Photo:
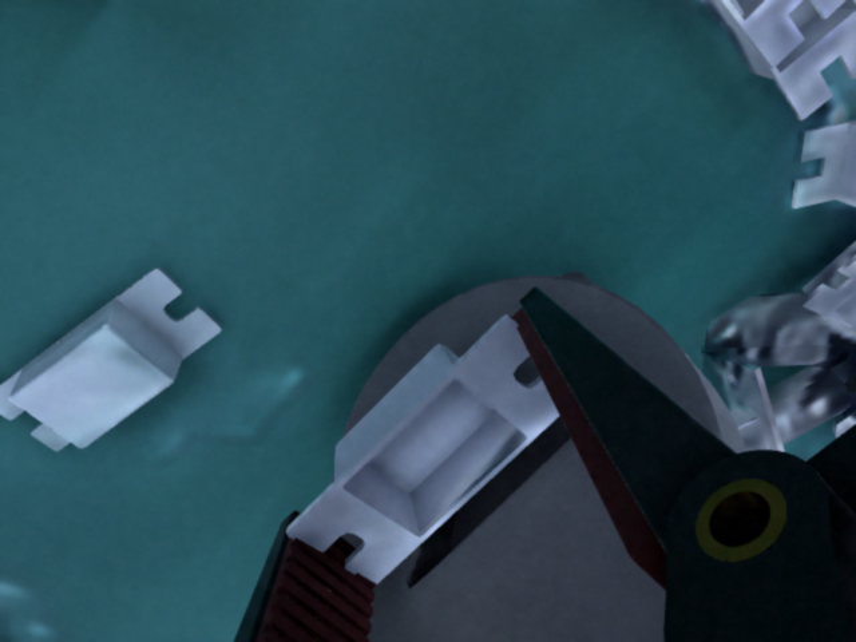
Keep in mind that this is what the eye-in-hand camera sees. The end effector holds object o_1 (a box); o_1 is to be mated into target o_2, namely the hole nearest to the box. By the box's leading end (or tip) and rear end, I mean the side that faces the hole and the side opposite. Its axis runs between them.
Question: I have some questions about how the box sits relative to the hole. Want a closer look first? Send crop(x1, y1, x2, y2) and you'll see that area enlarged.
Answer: crop(260, 192, 710, 642)
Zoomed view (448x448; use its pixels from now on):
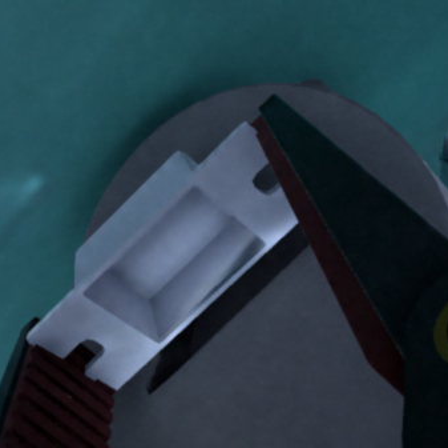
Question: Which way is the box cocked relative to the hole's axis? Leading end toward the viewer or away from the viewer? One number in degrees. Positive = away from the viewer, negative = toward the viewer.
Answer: -21
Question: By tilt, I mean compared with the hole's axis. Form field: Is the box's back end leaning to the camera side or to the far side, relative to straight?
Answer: The back end leans 21° to the far side.
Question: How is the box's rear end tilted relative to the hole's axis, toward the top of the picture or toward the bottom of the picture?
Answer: up
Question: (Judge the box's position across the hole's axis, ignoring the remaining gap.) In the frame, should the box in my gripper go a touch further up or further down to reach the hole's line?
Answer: up
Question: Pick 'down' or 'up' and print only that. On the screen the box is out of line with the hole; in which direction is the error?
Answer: down
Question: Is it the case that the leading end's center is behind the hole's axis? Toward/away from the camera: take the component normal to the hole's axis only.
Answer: no
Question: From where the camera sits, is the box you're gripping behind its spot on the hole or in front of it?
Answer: In front
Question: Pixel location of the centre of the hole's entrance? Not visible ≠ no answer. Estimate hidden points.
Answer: [225, 279]
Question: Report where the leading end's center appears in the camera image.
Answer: [209, 279]
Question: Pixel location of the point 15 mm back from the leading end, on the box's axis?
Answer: [160, 241]
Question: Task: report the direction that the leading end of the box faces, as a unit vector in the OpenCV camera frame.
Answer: [0.70, 0.62, 0.36]
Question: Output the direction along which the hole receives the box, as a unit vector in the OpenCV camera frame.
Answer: [0.59, 0.38, 0.71]
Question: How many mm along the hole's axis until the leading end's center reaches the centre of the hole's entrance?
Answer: 8.5 mm
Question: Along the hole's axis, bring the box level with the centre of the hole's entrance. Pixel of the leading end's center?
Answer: [229, 286]
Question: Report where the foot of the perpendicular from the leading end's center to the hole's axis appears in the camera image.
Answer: [205, 272]
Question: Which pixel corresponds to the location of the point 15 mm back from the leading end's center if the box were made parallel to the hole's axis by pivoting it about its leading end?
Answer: [168, 264]
